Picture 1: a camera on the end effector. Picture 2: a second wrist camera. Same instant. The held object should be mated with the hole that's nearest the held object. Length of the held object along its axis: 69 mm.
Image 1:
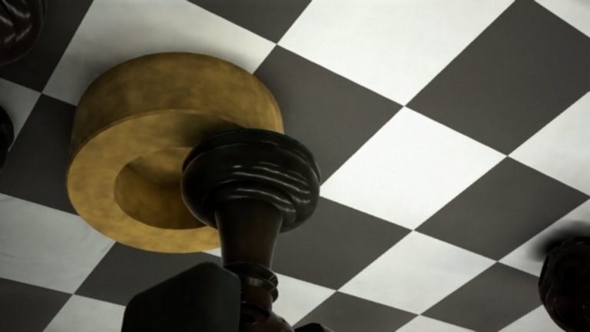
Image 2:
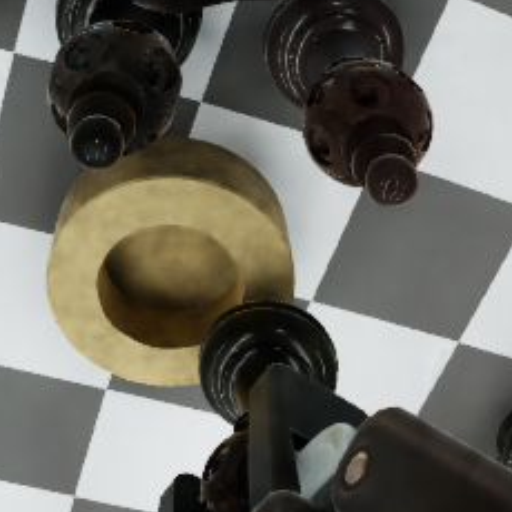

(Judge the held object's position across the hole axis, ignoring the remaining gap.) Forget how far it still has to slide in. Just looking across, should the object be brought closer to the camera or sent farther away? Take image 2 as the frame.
closer
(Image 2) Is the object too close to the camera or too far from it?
Too far
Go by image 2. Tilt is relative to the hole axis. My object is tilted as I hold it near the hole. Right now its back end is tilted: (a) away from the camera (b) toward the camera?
b
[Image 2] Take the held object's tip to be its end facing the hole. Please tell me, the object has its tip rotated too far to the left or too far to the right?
Too far to the right.
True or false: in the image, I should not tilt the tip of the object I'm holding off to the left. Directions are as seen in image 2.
False
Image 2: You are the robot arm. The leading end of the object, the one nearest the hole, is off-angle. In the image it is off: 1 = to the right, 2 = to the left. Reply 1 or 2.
1
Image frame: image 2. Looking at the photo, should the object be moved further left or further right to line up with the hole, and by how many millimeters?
Further left, 19.5 mm
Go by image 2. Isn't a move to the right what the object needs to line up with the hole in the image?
No
